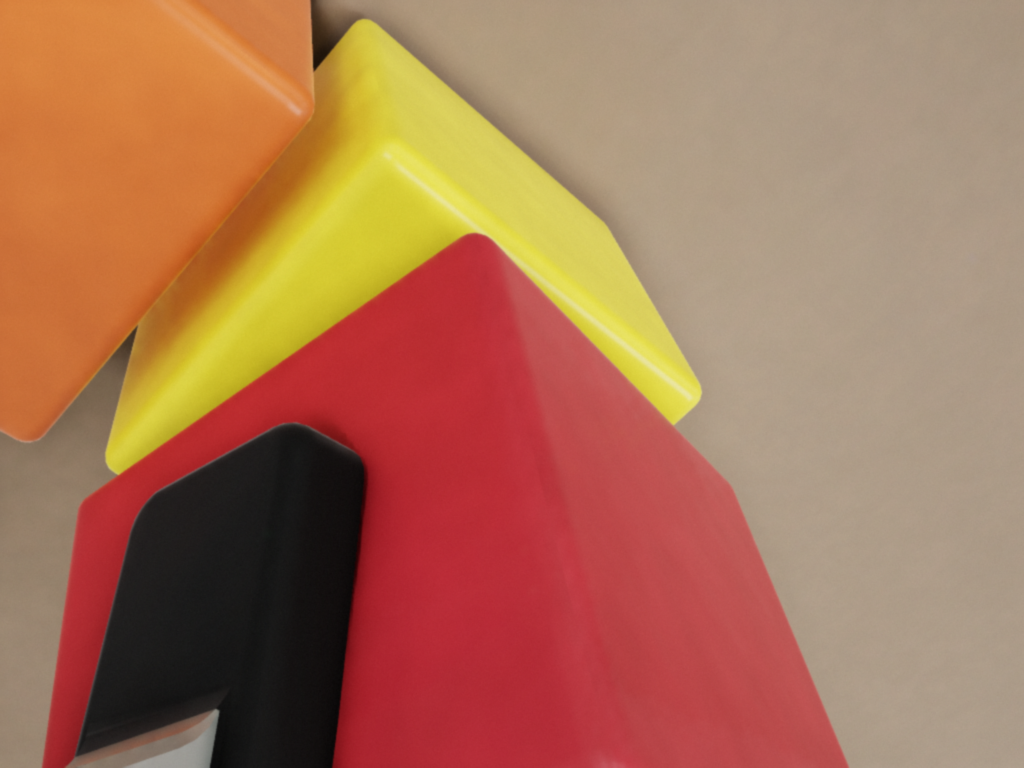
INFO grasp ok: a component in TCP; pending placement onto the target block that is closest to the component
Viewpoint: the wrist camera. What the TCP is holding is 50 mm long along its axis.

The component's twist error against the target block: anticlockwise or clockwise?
The twist error is clockwise.
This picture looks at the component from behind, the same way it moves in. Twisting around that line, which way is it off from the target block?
Clockwise.
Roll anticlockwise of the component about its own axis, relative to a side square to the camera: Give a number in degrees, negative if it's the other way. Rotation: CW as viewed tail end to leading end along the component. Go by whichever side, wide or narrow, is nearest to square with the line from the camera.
33
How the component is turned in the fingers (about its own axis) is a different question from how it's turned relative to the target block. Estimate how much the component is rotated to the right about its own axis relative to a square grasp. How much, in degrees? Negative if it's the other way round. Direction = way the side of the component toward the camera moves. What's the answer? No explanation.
6
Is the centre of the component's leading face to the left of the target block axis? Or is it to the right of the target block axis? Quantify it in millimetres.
Right, 0.3 mm
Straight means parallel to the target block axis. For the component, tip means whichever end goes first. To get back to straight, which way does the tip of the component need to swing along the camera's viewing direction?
Away from the camera
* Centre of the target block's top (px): (415, 434)
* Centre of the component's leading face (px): (427, 488)
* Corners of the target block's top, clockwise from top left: (388, 135), (712, 399), (435, 650), (95, 471)
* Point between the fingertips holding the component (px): (476, 558)
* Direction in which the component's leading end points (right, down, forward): [-0.18, -0.70, 0.69]
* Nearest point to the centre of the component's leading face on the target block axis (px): (424, 489)
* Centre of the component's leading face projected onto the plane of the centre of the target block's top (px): (418, 433)
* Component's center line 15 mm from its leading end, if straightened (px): (443, 586)
